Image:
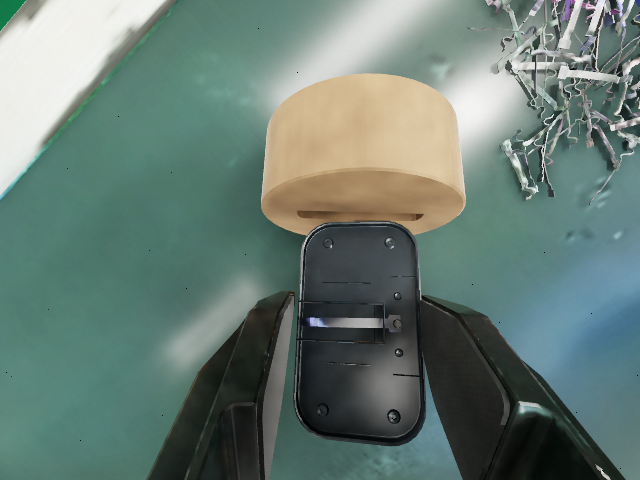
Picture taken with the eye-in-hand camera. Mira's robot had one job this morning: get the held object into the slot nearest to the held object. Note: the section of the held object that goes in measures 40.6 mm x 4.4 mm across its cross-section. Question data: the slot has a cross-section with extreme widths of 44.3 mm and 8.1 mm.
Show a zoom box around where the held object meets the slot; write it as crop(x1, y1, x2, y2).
crop(250, 110, 610, 470)
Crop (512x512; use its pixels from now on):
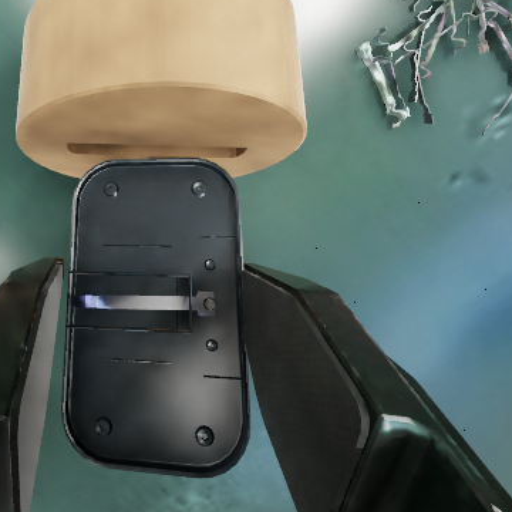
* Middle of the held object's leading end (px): [154, 160]
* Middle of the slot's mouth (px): [155, 150]
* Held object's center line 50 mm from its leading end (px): [153, 372]
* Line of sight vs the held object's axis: 72 degrees
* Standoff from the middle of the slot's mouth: 2.1 mm
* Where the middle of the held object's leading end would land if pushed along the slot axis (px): [154, 153]
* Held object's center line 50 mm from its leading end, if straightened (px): [155, 372]

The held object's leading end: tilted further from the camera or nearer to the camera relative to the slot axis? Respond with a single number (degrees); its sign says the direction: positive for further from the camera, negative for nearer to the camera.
0

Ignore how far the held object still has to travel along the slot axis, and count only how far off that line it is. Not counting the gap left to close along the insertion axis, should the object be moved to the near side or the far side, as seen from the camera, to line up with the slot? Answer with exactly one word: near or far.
near

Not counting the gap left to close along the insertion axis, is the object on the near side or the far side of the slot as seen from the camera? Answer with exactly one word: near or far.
far

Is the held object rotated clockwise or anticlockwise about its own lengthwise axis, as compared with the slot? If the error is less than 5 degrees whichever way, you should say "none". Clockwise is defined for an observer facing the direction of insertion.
Anticlockwise
